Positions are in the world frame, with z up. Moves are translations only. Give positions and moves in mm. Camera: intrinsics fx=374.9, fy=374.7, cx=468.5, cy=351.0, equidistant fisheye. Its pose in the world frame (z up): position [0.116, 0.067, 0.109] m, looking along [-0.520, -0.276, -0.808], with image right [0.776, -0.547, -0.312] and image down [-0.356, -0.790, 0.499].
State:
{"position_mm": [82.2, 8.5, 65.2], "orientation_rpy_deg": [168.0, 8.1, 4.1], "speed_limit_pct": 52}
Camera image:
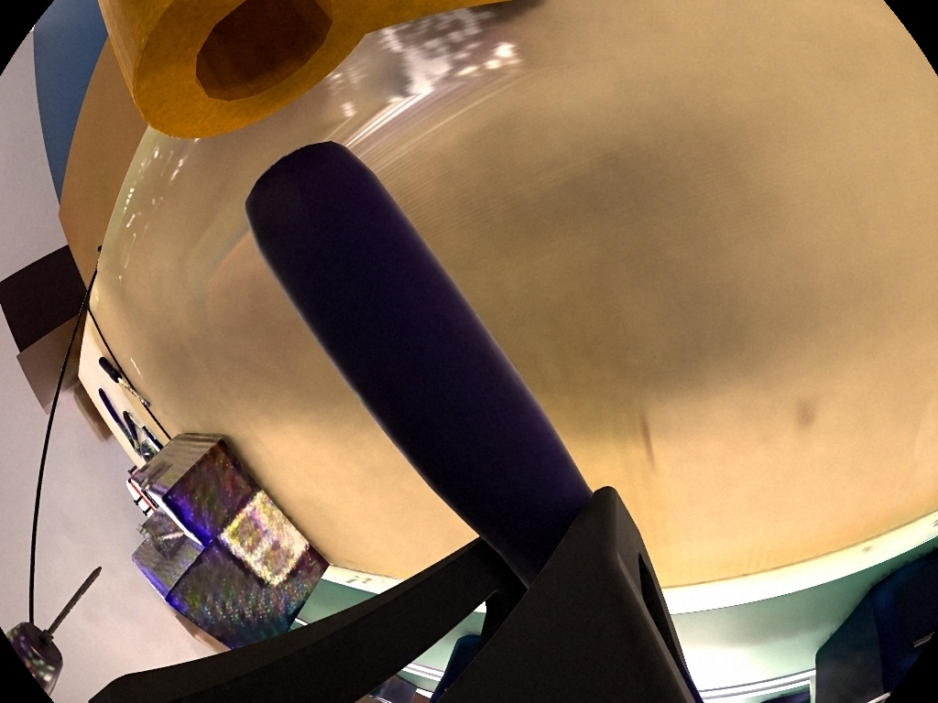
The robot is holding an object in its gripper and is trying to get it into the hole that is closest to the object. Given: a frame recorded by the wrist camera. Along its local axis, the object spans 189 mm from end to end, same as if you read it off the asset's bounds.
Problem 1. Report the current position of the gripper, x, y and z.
[82.2, 8.5, 65.2]
